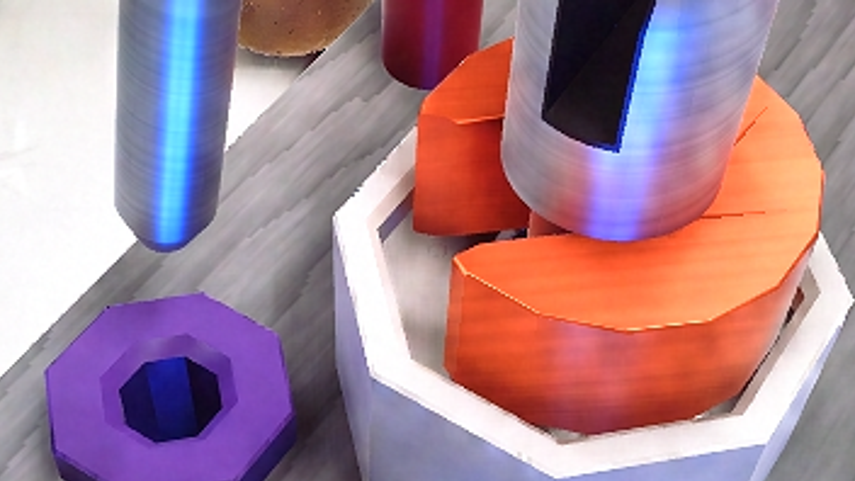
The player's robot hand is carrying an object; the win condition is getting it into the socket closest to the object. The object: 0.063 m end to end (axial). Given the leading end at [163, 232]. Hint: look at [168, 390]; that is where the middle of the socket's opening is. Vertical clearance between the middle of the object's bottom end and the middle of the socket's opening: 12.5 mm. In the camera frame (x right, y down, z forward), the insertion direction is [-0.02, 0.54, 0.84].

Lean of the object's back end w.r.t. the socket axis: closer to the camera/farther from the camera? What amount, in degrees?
3 degrees closer
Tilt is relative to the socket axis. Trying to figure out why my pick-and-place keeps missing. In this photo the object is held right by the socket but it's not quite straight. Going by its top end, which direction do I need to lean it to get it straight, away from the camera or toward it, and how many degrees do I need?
Away from the camera, 3°
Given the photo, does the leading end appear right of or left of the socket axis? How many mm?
1.7 mm right
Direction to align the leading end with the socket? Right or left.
left
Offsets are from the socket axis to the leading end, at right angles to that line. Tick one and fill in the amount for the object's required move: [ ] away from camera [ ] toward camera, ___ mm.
Toward camera, 4.5 mm
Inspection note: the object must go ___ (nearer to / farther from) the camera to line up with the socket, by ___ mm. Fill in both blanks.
Nearer to, 4.5 mm
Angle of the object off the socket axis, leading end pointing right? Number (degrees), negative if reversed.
-9
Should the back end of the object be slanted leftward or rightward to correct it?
It should be slanted leftward.
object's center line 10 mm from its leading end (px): [170, 132]
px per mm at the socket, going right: 13.5
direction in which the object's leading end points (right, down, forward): [-0.18, 0.51, 0.84]
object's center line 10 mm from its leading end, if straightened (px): [145, 128]
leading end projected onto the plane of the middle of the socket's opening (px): [182, 339]
